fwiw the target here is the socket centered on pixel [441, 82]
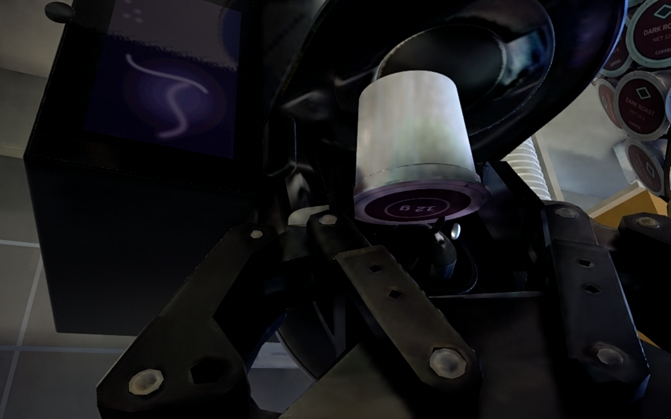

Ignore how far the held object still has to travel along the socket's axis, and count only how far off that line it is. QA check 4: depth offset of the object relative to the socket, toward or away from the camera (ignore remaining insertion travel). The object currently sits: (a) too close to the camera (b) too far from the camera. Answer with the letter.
a
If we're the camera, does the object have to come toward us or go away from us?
away from us
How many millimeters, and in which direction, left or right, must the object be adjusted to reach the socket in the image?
14 mm, right
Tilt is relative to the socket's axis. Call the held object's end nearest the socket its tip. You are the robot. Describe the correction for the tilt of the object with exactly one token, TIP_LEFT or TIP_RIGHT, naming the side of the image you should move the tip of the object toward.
TIP_LEFT
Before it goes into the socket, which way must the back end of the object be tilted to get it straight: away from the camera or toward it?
The back end must be tilted 10.6° toward the camera.
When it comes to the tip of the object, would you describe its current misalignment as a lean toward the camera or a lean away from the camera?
Toward
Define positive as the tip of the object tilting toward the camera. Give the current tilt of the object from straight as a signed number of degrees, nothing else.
10.6
